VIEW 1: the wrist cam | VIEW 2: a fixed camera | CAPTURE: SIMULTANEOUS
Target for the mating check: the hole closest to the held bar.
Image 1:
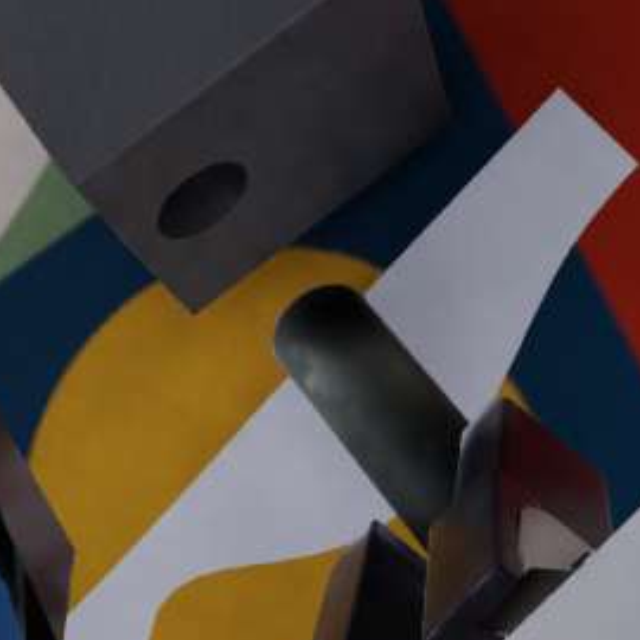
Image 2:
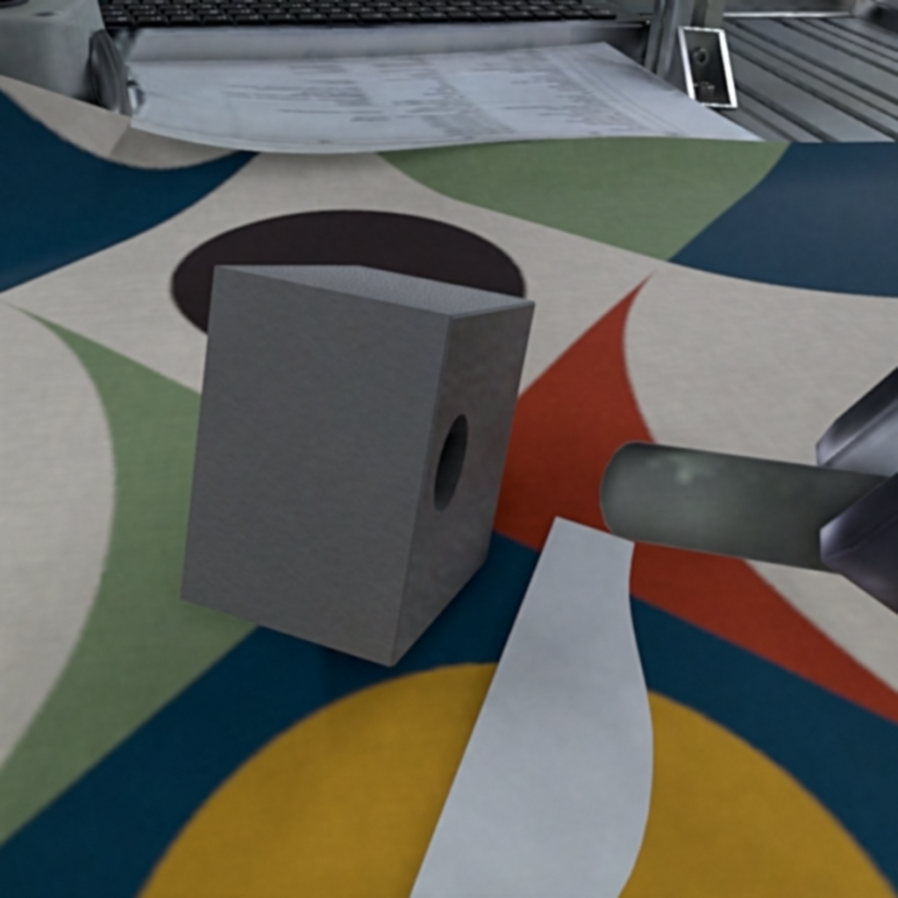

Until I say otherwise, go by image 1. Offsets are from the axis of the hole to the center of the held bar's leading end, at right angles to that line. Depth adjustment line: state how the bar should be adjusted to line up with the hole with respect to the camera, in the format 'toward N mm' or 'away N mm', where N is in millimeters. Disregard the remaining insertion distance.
away 1.9 mm

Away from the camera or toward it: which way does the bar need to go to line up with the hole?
away

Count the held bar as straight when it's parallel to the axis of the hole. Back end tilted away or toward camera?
toward

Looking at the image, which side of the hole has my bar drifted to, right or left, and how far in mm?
Right, 2.1 mm

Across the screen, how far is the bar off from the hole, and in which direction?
2.1 mm to the right
